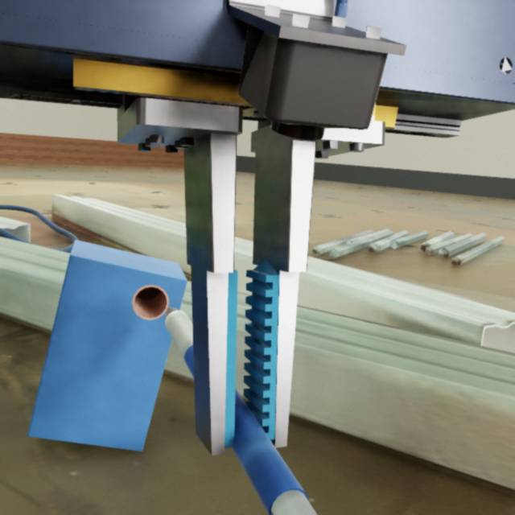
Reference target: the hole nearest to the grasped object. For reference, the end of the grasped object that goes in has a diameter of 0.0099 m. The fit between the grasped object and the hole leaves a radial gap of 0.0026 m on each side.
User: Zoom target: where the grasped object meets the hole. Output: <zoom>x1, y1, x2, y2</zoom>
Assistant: <zoom>90, 230, 200, 340</zoom>
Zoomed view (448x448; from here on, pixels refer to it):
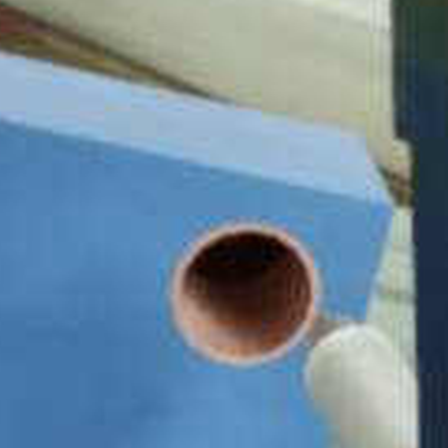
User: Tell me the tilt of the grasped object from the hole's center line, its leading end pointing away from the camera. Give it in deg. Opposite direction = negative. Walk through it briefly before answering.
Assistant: Leading end at [319, 316]
30 mm back along its center line: [381, 419]
If it were straight, that would be at [347, 401]
The difference has a component of 28.0 px further from the camera
At about 9.68 px/mm, that's 28.0 / 9.68 = 2.9 mm
Its rear end leans asin(2.9 / 30) = 6° that way, so its leading end points nearer to the camera
Answer: -6
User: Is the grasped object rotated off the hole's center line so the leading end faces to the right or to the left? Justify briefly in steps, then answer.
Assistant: Leading end at [319, 316]
30 mm back along its center line: [381, 419]
If it were straight, that would be at [347, 401]
The difference has a component of 28.6 px to the right
At about 10.35 px/mm, that's 28.6 / 10.35 = 2.8 mm
Its rear end leans asin(2.8 / 30) = 5° that way, so its leading end points to the left
Answer: left
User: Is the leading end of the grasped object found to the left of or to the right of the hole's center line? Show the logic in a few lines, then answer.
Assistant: Leading end at [319, 316], hole at [246, 294]
Gap along the axis ≈ 19.6 mm
Pushed straight in, it lands at [303, 270]
Its miss has a component of 61.8 px to the right
Scale that way ≈ 8.66 px/mm
Offset = 61.8 / 8.66 = 7.1 mm
Answer: right
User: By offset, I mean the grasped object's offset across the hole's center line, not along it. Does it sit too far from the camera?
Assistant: No.
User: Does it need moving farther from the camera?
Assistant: Yes.
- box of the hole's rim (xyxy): [179, 230, 312, 357]
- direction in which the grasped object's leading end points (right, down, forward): [-0.34, -0.26, 0.90]
